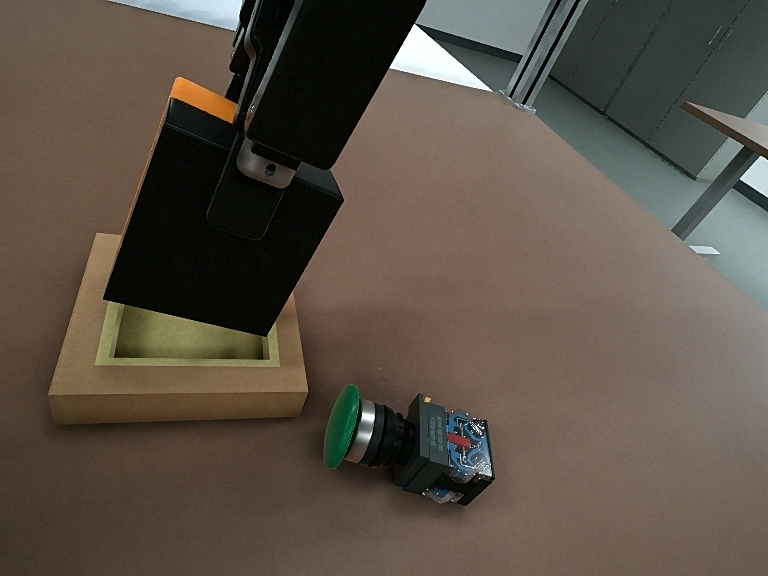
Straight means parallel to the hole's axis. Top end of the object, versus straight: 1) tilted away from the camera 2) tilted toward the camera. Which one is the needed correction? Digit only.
2

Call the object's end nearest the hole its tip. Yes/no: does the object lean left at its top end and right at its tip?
no

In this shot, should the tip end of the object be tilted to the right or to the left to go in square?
It should be tilted to the right.

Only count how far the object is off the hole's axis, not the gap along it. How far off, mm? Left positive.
2.9 mm

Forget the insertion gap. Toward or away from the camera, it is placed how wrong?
Too much toward the camera

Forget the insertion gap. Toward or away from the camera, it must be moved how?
Away from the camera
